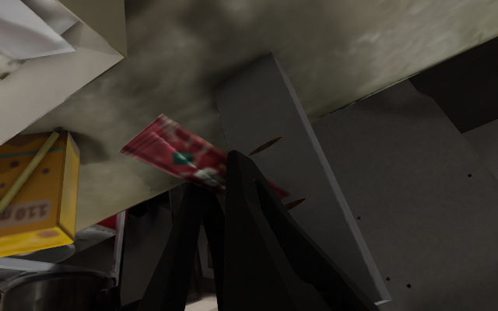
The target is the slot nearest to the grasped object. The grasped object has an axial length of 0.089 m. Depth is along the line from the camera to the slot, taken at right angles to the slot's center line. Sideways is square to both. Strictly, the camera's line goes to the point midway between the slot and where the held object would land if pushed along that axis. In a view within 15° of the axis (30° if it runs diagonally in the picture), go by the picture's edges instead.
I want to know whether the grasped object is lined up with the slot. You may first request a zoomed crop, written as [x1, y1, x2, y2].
[140, 80, 370, 310]
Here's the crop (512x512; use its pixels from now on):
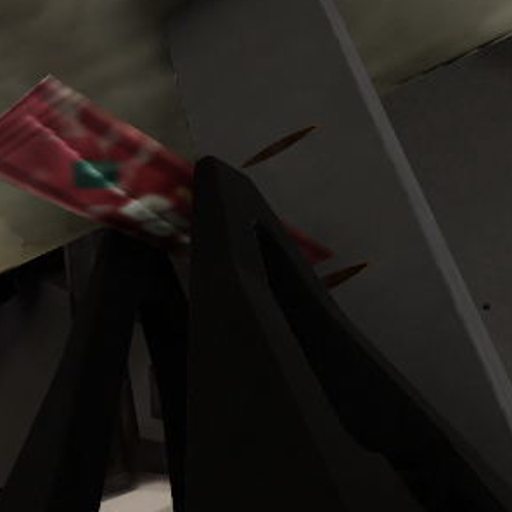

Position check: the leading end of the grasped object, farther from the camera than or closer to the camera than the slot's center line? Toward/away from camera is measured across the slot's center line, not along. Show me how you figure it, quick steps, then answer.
Leading end at (296, 273), slot at (322, 285)
Gap along the axis ≈ 10.1 mm
Pushed straight in, it lands at (313, 283)
Its miss has a component of 9.0 px farther from the camera
Scale that way ≈ 3.47 px/mm
Offset = 9.0 / 3.47 = 2.6 mm
Answer: Farther

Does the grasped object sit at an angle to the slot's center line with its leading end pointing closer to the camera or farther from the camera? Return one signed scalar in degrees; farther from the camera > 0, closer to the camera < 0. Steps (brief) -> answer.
If it were straight, the grasped object would be seen about 30° from end-on
It's seen about 36° from end-on
Its tail end leans 36 - 30 = 6° farther from the camera, so its leading end points closer to the camera
Answer: -6
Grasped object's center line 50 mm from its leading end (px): (161, 203)
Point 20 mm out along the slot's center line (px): (287, 265)
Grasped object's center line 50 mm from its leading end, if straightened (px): (178, 209)
